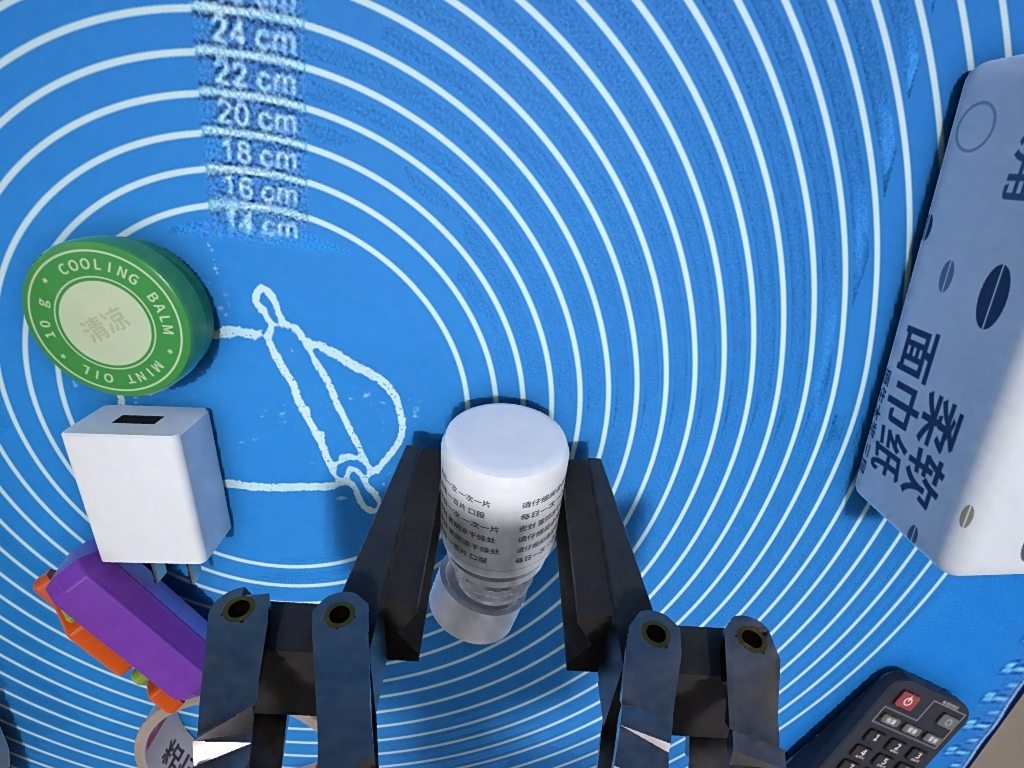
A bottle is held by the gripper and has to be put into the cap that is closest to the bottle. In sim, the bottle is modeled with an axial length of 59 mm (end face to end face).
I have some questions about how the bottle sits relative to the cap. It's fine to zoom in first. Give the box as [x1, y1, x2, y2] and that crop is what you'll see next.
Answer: [350, 380, 700, 730]
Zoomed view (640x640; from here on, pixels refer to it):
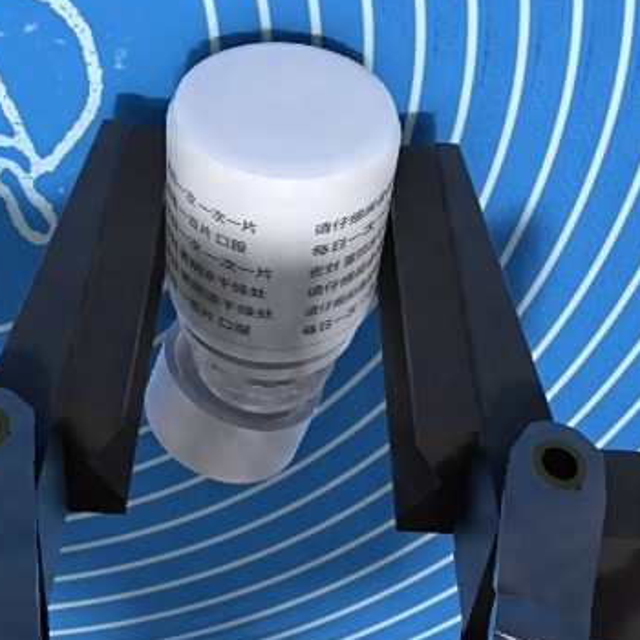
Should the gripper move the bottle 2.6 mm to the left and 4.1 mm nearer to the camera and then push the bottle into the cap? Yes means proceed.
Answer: No. That move goes the wrong way. Tilt the bottle's rear end 12.1 degrees to the right and 12.7 degrees further from the camera, pivoting on its leading end. Move the bottle 2.6 mm to the left and 4.1 mm further from the camera. Then guide it straight in.
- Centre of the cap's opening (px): (245, 360)
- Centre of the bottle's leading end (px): (263, 354)
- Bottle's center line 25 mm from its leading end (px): (272, 257)
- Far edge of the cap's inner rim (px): (264, 317)
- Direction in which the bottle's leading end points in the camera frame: [-0.08, 0.85, 0.52]
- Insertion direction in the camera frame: [-0.33, 0.87, 0.36]
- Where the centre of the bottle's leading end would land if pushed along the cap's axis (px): (252, 380)
